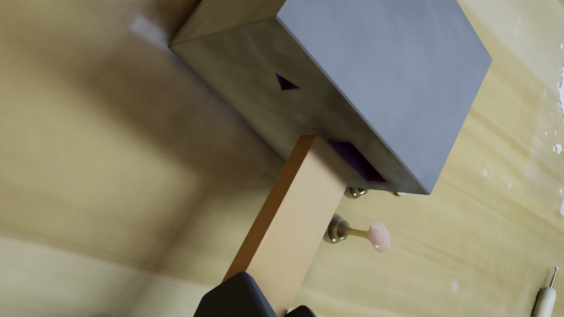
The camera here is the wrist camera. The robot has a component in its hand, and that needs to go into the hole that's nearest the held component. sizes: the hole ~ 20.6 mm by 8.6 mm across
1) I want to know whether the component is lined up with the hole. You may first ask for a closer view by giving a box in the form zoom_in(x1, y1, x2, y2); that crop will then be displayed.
zoom_in(190, 67, 440, 317)
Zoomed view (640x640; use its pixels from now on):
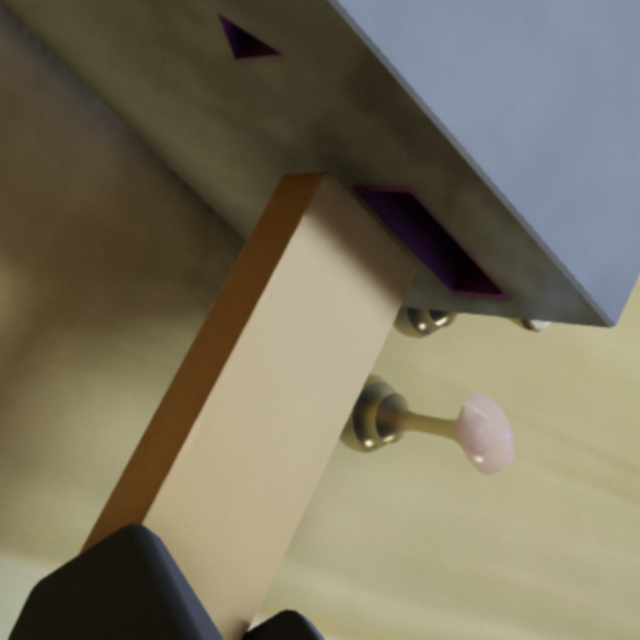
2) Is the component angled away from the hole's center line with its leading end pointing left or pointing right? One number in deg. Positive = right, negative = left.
-2
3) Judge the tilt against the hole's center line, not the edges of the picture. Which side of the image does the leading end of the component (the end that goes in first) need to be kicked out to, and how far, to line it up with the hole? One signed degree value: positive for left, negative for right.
-2°
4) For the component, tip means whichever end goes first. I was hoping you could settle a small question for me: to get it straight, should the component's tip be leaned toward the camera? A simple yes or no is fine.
Yes
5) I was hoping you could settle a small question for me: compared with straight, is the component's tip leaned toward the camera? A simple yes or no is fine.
No
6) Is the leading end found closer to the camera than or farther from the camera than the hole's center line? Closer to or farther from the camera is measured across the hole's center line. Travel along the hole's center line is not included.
Closer
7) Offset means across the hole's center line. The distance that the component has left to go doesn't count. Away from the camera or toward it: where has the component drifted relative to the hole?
Toward it
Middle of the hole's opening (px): [432, 243]
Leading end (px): [353, 219]
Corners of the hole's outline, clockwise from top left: [358, 191], [410, 192], [504, 295], [451, 290]
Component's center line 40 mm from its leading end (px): [202, 517]
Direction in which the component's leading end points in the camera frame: [0.44, -0.80, 0.40]
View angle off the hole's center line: 66 degrees
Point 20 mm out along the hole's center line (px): [357, 384]
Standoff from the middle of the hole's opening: 2.7 mm
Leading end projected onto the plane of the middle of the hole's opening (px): [363, 201]
